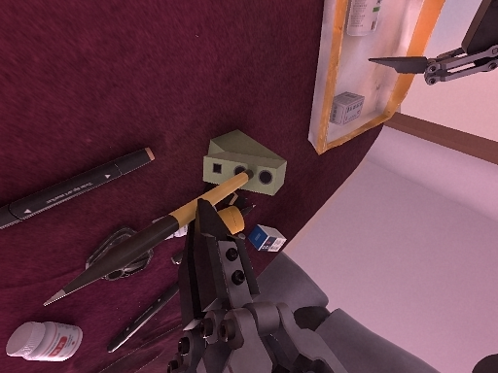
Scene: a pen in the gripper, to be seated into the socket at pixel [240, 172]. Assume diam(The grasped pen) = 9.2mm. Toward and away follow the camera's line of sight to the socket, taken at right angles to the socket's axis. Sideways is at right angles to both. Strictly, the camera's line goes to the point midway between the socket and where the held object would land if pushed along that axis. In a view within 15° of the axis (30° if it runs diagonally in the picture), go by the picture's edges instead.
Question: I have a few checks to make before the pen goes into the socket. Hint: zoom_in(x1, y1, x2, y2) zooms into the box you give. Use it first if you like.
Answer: zoom_in(190, 130, 290, 230)
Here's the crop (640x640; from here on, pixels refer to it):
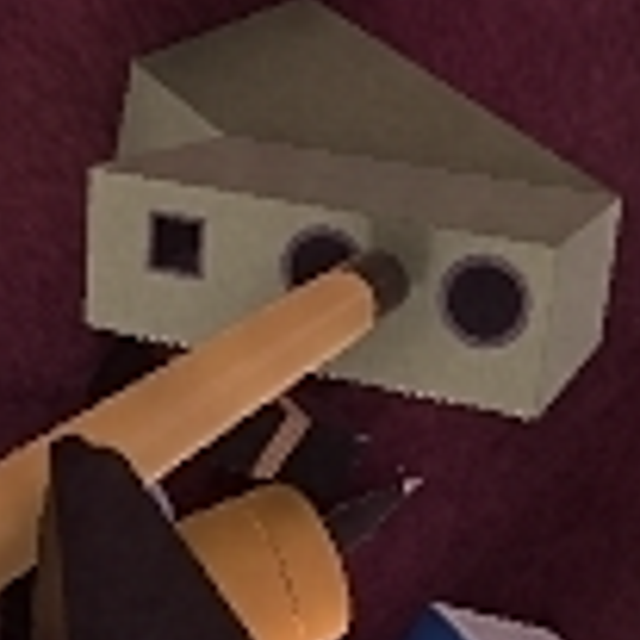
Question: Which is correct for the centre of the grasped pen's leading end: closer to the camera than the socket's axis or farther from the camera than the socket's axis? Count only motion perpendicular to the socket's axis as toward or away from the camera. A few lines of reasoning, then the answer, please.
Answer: Leading end at (380, 280), socket at (324, 272)
Gap along the axis ≈ 0.6 mm
Pushed straight in, it lands at (382, 279)
Its miss has a component of 47.7 px closer to the camera
Scale that way ≈ 6.66 px/mm
Offset = 47.7 / 6.66 = 7.2 mm
So: Closer
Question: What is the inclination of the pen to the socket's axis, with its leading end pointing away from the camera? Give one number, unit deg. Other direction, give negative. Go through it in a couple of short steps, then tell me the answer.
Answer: Leading end at (380, 280)
50 mm back along its center line: (186, 404)
If it were straight, that would be at (213, 377)
The difference has a component of 38.7 px farther from the camera
At about 8.23 px/mm, that's 38.7 / 8.23 = 4.7 mm
Its rear end leans asin(4.7 / 50) = 5° that way, so its leading end points closer to the camera
So: -5
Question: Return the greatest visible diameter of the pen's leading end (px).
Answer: 68
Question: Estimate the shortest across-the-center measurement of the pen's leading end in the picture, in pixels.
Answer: 58
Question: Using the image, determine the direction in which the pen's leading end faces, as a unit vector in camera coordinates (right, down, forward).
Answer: [0.41, -0.31, 0.86]
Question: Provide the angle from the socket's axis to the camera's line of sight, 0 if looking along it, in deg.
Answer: 25
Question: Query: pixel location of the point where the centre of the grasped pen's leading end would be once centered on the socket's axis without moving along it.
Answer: (322, 273)
